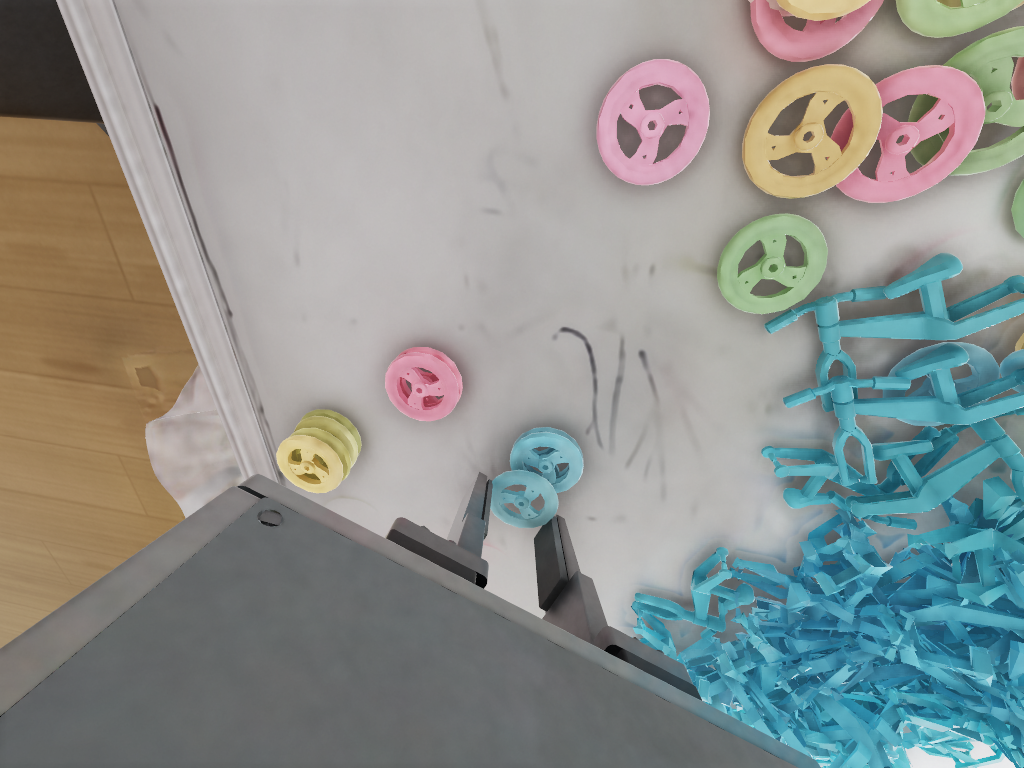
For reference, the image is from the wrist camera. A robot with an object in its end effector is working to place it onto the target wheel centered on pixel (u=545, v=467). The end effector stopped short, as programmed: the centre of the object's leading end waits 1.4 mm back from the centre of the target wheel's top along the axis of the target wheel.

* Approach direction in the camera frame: [0.18, -0.46, 0.87]
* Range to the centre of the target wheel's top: 17.9 cm
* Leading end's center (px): x=523, y=495
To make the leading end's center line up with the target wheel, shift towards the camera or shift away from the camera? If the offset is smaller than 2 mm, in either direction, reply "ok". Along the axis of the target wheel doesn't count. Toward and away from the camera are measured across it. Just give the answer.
Towards
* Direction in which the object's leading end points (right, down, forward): [0.17, -0.47, 0.87]
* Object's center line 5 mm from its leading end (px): x=521, y=504
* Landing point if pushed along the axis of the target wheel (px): x=523, y=493
